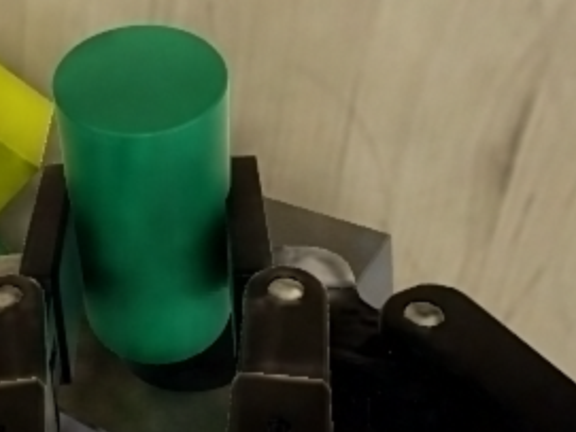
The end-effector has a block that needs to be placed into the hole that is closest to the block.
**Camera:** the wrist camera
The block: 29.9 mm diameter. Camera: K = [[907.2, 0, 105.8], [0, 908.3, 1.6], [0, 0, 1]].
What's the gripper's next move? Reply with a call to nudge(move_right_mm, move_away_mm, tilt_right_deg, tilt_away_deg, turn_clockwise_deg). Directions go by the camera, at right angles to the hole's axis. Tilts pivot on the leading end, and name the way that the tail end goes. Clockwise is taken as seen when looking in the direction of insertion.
nudge(6.1, -4.7, -3, 11, 0)
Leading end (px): (158, 300)
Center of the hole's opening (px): (192, 329)
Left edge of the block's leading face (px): (85, 308)
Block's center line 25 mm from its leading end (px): (151, 216)
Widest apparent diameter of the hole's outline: 158 px
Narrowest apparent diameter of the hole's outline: 116 px
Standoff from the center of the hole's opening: 4.4 mm
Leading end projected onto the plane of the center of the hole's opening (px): (160, 317)
